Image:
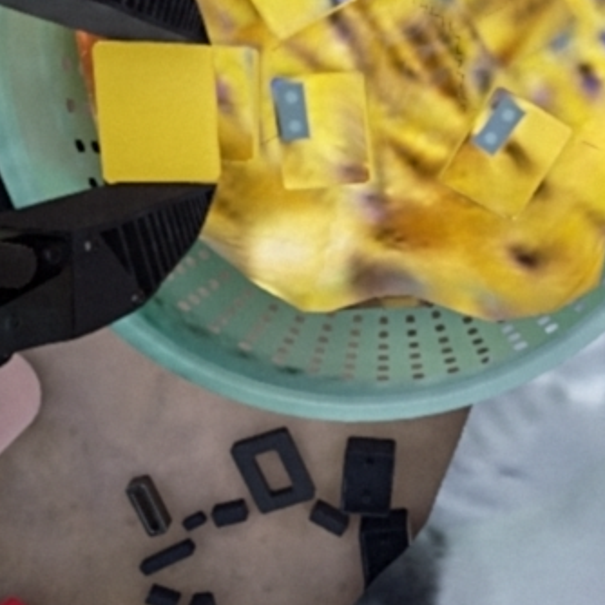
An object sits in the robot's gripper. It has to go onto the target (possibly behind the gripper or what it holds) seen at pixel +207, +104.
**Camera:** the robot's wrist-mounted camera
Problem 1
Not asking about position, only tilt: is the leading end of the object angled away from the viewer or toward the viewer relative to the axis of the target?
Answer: away
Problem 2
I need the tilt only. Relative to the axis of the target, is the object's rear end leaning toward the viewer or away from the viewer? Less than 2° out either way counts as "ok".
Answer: toward
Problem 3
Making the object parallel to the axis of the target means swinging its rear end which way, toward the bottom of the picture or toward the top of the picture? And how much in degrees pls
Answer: down, 4°
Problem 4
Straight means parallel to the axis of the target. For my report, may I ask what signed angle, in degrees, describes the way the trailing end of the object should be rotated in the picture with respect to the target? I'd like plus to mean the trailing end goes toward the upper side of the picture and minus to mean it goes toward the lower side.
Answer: -4°
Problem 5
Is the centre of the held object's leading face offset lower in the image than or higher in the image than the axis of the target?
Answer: higher
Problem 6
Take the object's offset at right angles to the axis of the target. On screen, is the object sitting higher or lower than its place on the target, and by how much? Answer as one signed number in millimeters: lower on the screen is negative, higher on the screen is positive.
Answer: +2 mm
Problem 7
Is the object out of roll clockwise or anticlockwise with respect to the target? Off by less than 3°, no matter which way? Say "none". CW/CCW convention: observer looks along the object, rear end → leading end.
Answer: anticlockwise
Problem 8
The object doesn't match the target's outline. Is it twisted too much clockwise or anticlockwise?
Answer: anticlockwise
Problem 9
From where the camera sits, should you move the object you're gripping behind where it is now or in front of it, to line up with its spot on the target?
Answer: In front
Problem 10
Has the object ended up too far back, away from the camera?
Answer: Yes
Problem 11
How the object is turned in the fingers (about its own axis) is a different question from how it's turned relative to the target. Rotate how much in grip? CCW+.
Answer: -2°
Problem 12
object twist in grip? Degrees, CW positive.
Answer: -2°
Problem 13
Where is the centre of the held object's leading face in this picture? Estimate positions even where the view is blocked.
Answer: (162,112)
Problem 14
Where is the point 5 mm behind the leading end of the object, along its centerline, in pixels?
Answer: (157,113)
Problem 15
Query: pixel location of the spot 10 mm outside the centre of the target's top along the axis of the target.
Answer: (197,108)
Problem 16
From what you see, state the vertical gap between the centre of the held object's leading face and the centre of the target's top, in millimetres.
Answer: 28 mm
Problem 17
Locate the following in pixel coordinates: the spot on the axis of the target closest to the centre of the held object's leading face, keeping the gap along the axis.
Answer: (175,115)
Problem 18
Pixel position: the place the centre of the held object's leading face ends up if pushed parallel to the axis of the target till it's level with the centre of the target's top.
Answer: (196,102)
